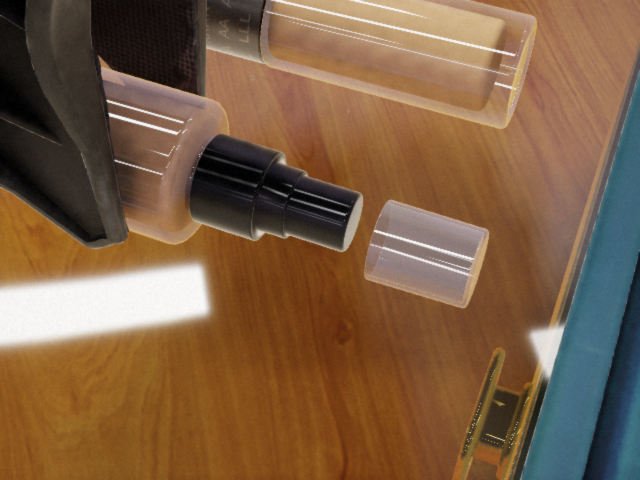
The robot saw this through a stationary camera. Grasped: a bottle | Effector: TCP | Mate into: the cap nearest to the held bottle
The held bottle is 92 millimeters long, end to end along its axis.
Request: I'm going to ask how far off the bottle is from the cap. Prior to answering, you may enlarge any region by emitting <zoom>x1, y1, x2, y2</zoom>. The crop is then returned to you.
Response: <zoom>130, 40, 450, 360</zoom>
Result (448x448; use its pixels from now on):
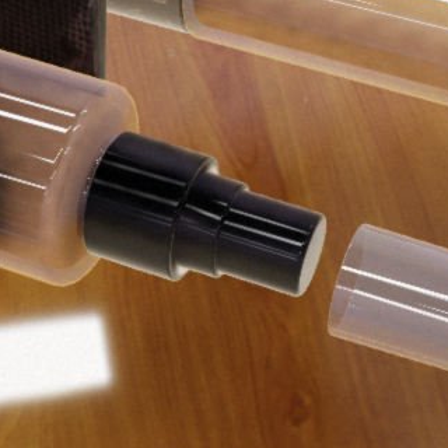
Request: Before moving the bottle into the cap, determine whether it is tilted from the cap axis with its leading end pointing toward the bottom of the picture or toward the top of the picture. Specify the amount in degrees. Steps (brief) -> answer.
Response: Leading end at [312, 256]
50 mm back along its center line: [46, 172]
If it were straight, that would be at [46, 176]
The difference has a component of 3.1 px toward the top of the picture
At about 5.67 px/mm, that's 3.1 / 5.67 = 0.5 mm
Its rear end leans asin(0.5 / 50) = 1° that way, so its leading end points toward the bottom of the picture
Answer: down, 1°
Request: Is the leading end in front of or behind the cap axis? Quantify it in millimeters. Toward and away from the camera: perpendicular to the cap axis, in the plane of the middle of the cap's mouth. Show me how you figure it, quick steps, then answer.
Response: Leading end at [312, 256], cap at [347, 279]
Gap along the axis ≈ 7.2 mm
Pushed straight in, it lands at [353, 268]
Its miss has a component of 1.9 px away from the viewer
Scale that way ≈ 1.02 px/mm
Offset = 1.9 / 1.02 = 1.9 mm
Answer: behind, 1.9 mm
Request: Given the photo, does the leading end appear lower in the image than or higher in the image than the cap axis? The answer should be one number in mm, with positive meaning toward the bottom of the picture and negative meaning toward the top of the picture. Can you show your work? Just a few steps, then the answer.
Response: Leading end at [312, 256], cap at [347, 279]
Gap along the axis ≈ 7.2 mm
Pushed straight in, it lands at [353, 268]
Its miss has a component of 11.8 px toward the top of the picture
Scale that way ≈ 5.98 px/mm
Offset = 11.8 / 5.98 = 2.0 mm
Answer: -2.0
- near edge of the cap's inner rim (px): [338, 276]
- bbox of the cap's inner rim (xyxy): [329, 228, 365, 329]
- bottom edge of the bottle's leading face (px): [299, 298]
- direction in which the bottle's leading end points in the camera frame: [0.93, 0.30, -0.21]
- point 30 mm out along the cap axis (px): [182, 229]
